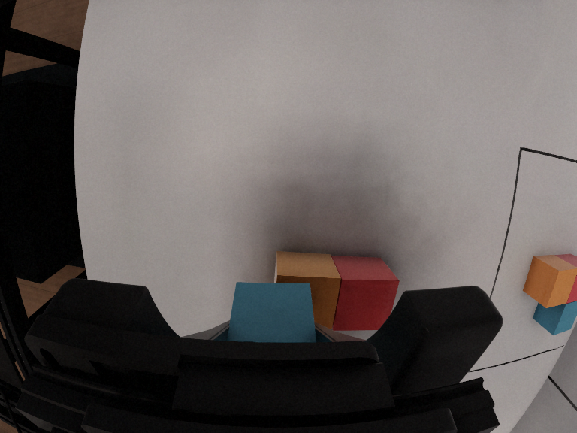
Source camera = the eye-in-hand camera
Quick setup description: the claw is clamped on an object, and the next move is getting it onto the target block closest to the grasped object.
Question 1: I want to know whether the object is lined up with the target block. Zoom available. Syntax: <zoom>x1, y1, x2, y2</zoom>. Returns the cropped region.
<zoom>150, 180, 380, 410</zoom>
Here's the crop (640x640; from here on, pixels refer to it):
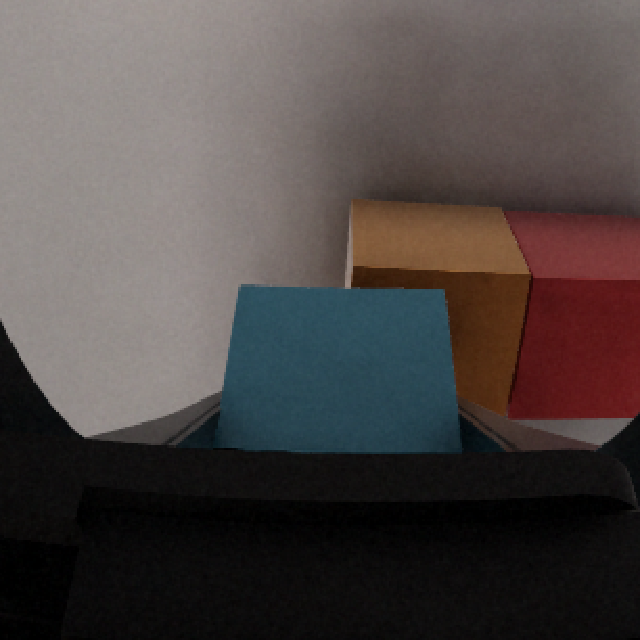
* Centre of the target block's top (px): (433, 347)
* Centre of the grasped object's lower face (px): (341, 356)
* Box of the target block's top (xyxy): [340, 264, 532, 418]
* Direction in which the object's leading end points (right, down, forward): [-0.02, -0.49, 0.87]
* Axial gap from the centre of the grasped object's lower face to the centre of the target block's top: 15.3 mm
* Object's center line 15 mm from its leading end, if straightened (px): (341, 398)
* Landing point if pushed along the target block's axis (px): (341, 320)
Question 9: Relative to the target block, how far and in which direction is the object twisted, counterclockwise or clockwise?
It's twisted 4° counterclockwise.
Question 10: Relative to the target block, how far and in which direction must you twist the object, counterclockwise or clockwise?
Twist it 4° clockwise.
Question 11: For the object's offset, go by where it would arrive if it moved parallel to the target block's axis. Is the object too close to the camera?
Yes.
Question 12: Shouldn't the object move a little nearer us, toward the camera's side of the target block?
No
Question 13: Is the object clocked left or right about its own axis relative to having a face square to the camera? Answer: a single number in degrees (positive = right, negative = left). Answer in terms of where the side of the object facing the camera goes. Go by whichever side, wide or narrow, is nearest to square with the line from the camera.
-1
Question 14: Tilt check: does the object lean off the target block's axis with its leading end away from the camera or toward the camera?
Toward
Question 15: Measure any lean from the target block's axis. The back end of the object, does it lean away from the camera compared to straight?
Yes
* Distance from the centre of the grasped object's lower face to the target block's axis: 22.2 mm
